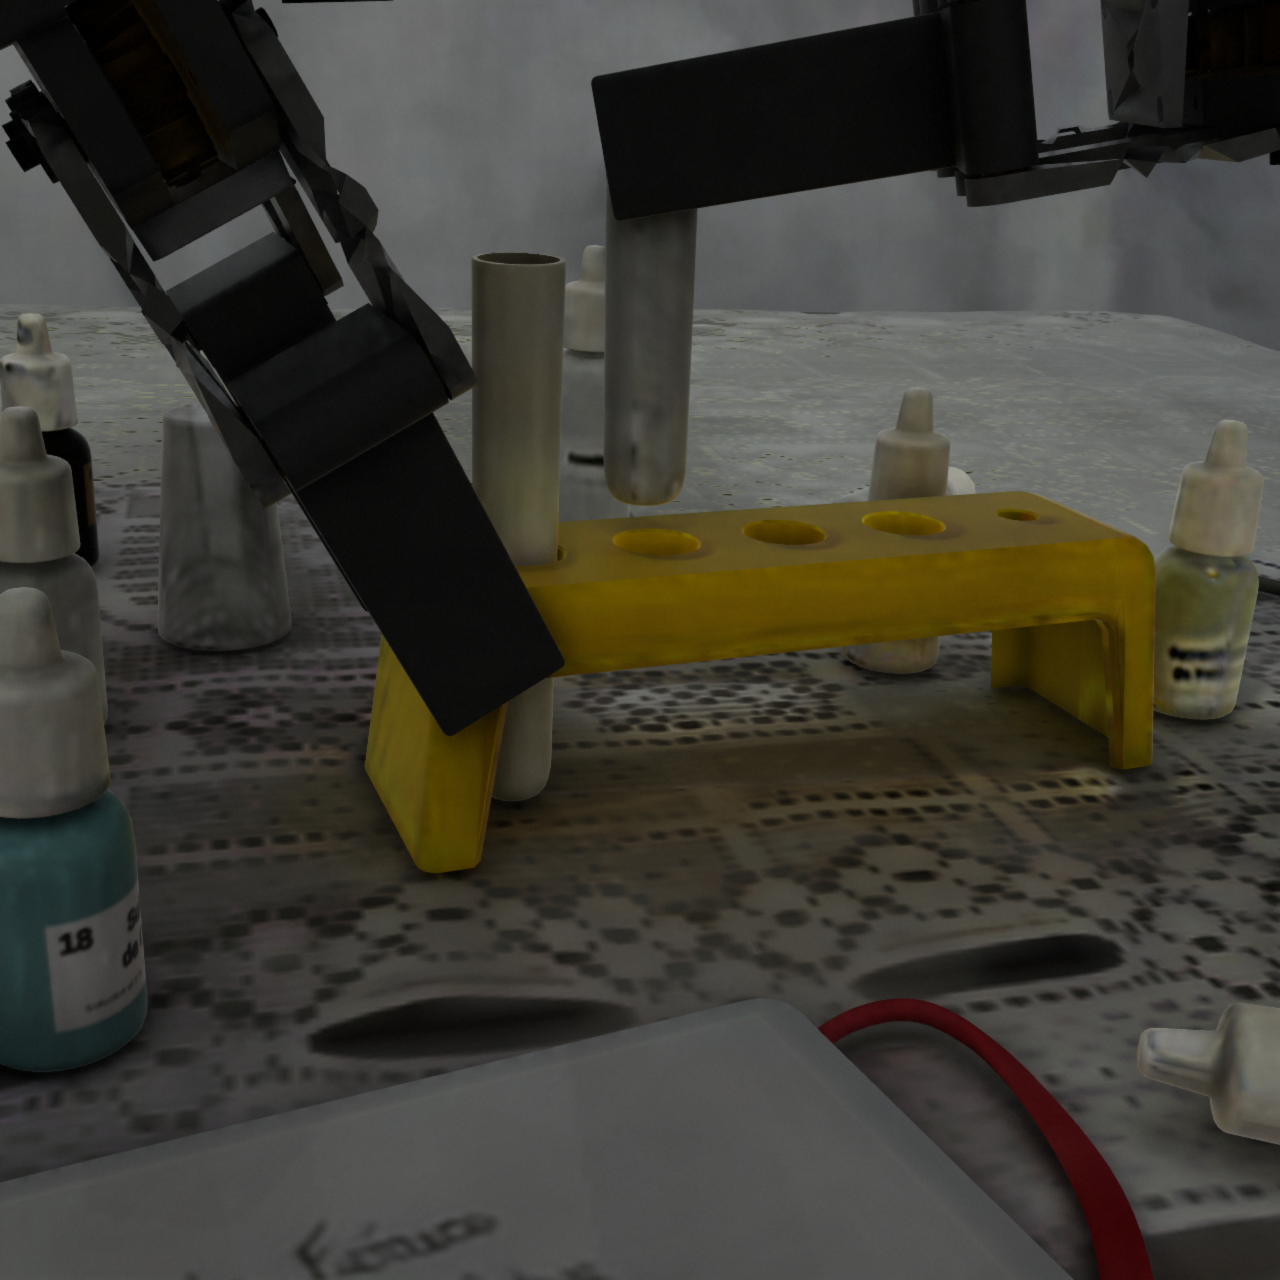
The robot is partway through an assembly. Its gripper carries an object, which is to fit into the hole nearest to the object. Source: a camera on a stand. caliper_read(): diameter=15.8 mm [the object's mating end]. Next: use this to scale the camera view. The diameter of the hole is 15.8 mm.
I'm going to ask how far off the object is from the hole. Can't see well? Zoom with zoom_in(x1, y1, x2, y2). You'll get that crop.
zoom_in(480, 220, 900, 640)
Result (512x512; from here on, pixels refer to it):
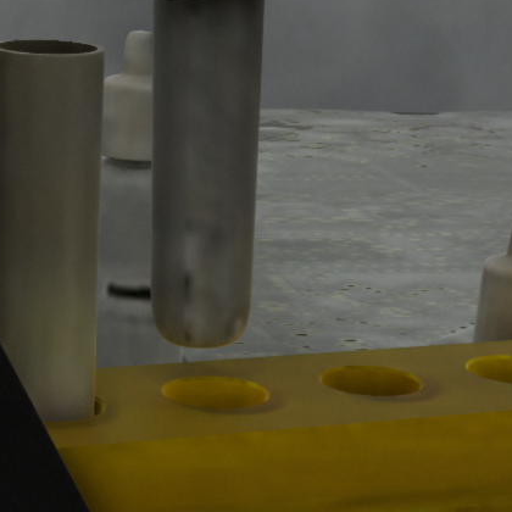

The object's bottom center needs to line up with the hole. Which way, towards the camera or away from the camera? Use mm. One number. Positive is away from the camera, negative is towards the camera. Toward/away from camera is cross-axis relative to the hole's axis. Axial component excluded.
-6.4

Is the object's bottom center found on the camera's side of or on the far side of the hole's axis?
far side

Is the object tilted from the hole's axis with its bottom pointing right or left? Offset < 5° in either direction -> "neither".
neither
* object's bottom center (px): (200, 340)
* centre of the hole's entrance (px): (215, 391)
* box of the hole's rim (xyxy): [165, 377, 266, 407]
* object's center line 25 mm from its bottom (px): (204, 182)
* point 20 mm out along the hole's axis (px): (222, 266)
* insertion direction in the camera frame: [-0.05, 0.93, 0.35]
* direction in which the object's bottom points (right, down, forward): [-0.02, 0.94, 0.35]
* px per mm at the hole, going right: 6.4
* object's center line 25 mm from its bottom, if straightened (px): (208, 183)
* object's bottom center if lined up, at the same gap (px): (217, 352)
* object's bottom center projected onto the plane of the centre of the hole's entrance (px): (198, 379)
